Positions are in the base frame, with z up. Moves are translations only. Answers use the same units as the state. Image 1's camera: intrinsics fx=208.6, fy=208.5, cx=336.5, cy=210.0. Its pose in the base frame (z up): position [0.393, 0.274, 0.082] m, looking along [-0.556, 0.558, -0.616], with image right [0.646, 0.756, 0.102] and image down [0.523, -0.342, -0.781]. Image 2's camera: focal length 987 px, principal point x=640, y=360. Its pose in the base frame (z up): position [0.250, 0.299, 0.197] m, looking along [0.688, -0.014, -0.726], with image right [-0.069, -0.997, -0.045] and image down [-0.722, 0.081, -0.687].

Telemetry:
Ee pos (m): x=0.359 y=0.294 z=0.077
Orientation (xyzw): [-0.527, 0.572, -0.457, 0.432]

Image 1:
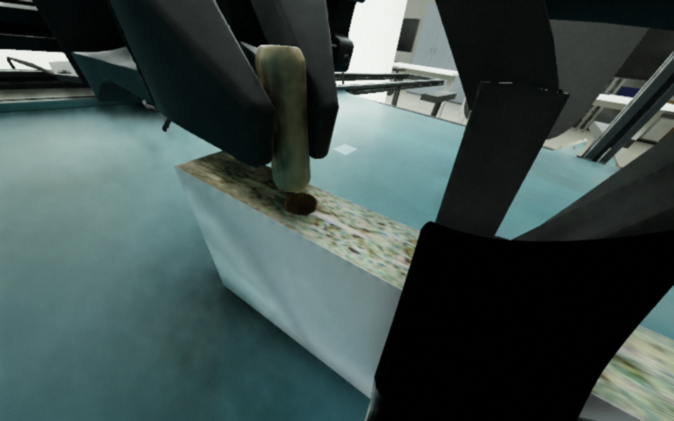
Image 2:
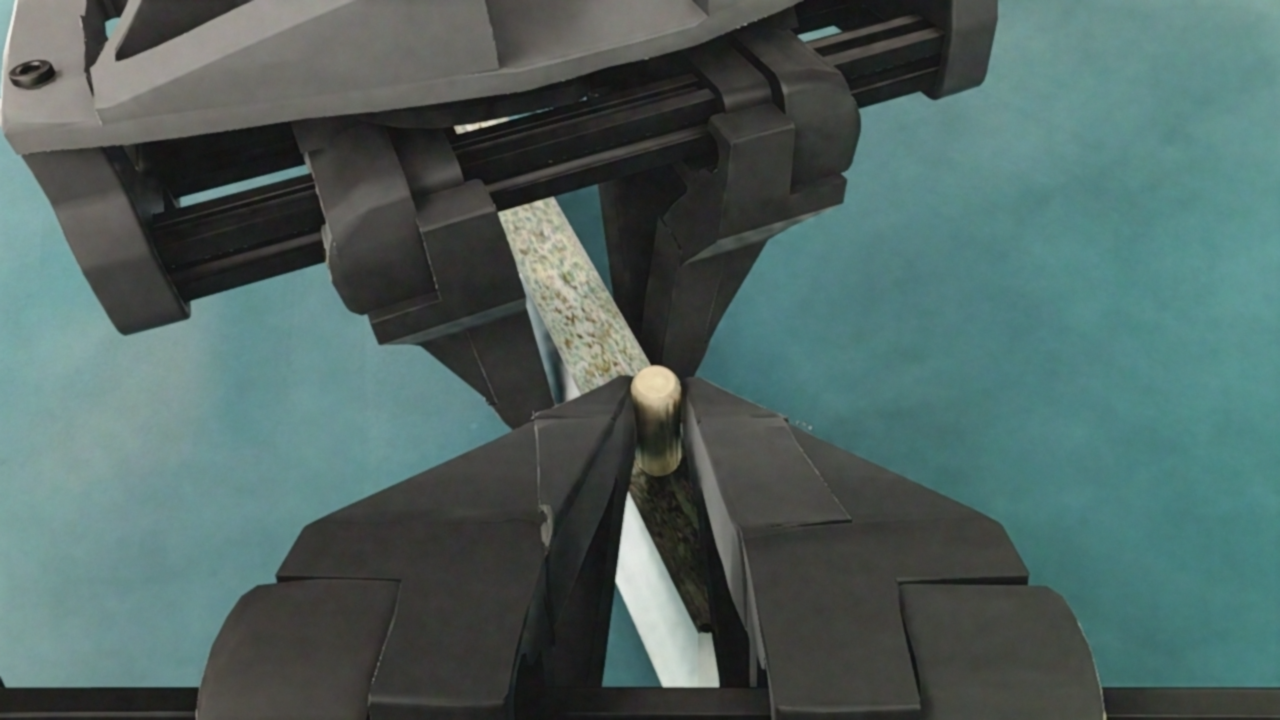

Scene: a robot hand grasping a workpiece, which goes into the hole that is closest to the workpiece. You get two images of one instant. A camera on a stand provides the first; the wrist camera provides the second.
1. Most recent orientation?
[-0.527, 0.572, -0.457, 0.432]

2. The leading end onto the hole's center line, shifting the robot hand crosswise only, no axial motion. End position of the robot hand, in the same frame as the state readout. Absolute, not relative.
x=0.362 y=0.294 z=0.077
